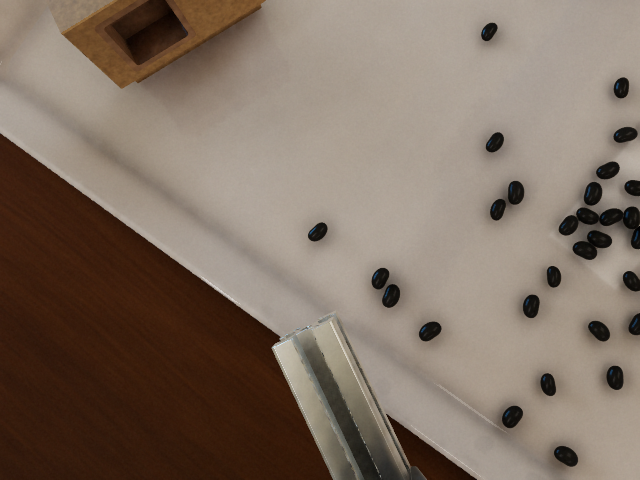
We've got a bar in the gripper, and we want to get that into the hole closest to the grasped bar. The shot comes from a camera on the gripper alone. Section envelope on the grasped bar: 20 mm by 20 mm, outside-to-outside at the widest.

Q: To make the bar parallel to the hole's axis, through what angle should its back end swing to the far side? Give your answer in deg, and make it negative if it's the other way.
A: -15

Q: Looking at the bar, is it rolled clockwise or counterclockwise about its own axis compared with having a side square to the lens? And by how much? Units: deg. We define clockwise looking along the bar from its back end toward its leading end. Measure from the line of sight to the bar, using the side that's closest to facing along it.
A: Counterclockwise, 11°

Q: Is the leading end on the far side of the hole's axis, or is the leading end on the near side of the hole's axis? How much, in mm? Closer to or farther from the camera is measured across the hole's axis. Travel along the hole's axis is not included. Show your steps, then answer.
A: Leading end at (305, 328), hole at (148, 31)
Gap along the axis ≈ 120.4 mm
Pushed straight in, it lands at (156, 45)
Its miss has a component of 15.9 px to the far side
Scale that way ≈ 2.07 px/mm
Offset = 15.9 / 2.07 = 7.7 mm
Final answer: Far side, 7.7 mm
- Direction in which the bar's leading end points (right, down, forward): [-0.43, -0.90, 0.03]
